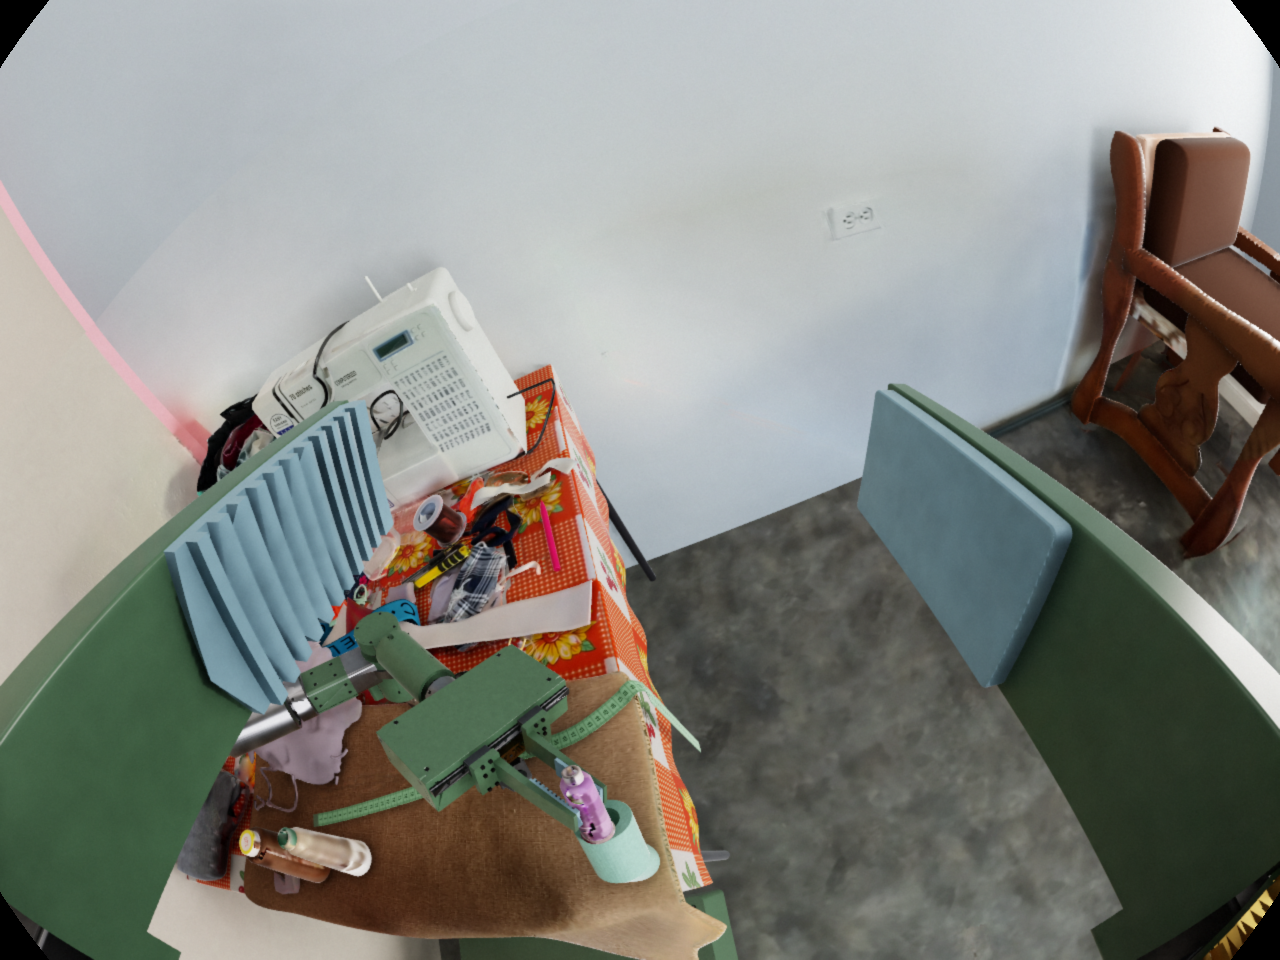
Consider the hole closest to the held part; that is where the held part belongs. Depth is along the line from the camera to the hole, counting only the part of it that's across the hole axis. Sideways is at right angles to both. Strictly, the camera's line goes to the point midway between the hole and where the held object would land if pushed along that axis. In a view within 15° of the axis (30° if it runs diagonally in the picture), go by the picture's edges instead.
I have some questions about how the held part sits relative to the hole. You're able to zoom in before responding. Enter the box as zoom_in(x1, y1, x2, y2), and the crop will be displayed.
zoom_in(510, 740, 660, 890)
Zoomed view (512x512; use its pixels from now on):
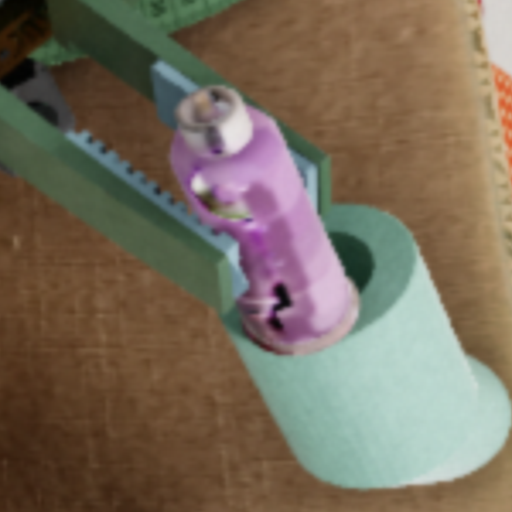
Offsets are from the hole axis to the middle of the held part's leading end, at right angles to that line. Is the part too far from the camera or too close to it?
Too close to the camera, by 13 mm.
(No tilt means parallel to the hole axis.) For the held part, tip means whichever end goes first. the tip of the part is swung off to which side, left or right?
left
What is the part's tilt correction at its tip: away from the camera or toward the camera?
The tip needs 2° toward the camera.
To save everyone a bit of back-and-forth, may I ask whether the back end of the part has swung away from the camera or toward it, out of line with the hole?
Toward
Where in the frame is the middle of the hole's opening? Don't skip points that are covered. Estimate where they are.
(314, 273)
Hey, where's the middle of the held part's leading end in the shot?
(301, 313)
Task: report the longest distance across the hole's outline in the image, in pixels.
122 px
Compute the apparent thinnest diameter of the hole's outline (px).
81 px
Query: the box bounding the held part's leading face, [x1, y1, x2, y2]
[243, 270, 360, 357]
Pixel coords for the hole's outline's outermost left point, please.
(257, 296)
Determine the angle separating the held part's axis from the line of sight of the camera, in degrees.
43°
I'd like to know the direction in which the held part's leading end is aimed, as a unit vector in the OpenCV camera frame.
[0.22, 0.96, 0.19]
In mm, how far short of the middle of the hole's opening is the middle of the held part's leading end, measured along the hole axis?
1 mm
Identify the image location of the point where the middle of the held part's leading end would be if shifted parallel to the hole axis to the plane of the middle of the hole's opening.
(303, 317)
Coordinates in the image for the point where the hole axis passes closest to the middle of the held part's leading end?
(312, 269)
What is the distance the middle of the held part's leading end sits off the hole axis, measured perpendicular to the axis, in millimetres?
14 mm
